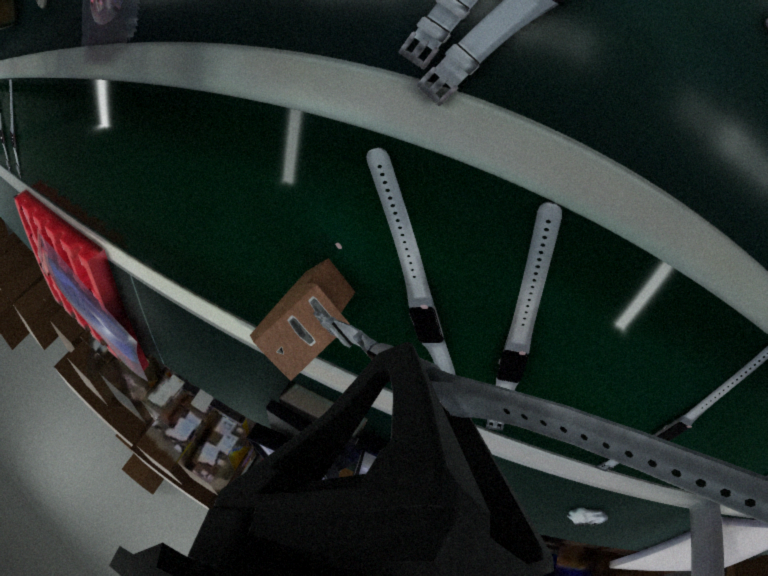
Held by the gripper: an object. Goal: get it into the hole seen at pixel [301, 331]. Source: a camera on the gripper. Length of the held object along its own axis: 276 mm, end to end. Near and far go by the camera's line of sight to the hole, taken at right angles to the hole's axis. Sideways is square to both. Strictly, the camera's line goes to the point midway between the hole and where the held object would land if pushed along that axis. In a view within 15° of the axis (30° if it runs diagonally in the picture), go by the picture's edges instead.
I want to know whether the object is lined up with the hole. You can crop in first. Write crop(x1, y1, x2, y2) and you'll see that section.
crop(270, 250, 370, 350)
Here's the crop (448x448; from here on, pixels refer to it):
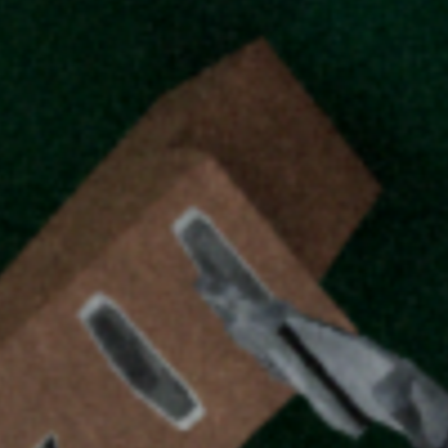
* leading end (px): (235, 327)
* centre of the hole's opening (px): (139, 365)
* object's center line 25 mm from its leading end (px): (290, 356)
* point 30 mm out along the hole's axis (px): (187, 397)
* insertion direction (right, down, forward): [-0.45, -0.04, 0.89]
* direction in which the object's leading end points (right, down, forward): [-0.46, -0.07, 0.88]

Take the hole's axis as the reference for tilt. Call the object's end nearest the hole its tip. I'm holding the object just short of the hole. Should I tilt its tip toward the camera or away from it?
Away from the camera.

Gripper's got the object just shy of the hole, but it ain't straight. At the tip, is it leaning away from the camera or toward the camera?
Toward

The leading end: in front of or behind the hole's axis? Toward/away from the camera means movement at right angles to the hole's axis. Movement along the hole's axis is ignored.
behind

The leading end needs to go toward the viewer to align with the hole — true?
yes

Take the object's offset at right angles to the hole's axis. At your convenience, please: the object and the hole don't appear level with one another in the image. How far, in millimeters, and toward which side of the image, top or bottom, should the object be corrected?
Toward the bottom, 13 mm

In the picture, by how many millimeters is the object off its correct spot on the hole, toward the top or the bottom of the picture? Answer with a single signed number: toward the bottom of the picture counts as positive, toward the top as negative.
-13 mm
